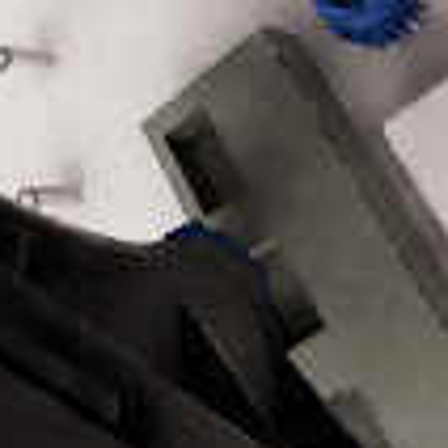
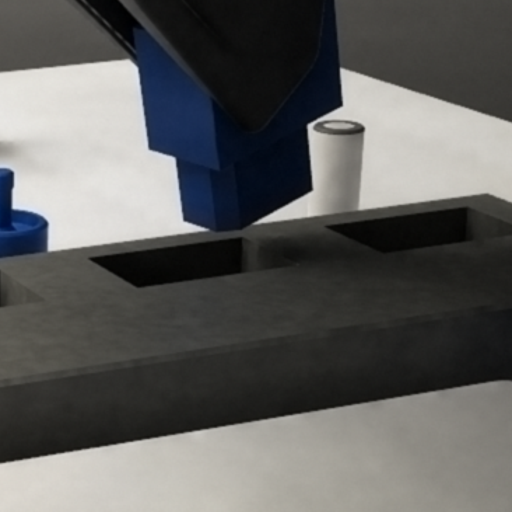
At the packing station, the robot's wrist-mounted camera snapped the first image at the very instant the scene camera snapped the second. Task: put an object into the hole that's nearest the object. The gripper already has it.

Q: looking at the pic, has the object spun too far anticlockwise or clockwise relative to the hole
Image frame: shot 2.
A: anticlockwise
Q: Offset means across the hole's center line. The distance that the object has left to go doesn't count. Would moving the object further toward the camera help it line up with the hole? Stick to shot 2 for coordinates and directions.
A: Yes
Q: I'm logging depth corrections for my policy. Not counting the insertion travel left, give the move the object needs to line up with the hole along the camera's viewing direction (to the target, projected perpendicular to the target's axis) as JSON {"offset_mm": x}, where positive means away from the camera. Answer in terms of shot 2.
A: {"offset_mm": -7.1}
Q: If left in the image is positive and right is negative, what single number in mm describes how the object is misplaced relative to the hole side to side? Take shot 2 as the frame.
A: -7.1 mm
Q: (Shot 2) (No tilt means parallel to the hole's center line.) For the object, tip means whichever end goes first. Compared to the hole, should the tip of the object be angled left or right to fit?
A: Left.
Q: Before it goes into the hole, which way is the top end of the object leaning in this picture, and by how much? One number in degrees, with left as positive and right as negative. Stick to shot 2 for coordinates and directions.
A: 8°
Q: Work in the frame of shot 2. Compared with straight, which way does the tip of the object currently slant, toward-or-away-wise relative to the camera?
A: Away from the camera
